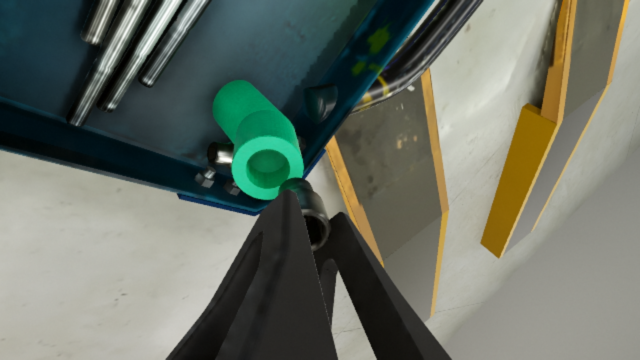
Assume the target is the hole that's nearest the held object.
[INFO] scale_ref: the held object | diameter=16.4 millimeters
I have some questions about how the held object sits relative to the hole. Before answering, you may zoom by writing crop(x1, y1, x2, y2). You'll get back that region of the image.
crop(230, 80, 380, 230)
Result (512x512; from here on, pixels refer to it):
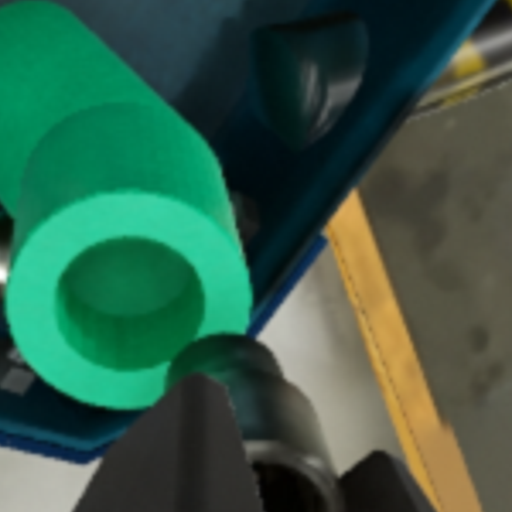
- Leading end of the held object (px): [223, 382]
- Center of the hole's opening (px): [130, 305]
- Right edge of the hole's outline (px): [205, 297]
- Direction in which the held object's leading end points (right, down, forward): [-0.17, -0.47, 0.87]
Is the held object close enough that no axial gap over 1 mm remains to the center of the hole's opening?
No
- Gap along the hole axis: 20 mm
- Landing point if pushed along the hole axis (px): [208, 300]
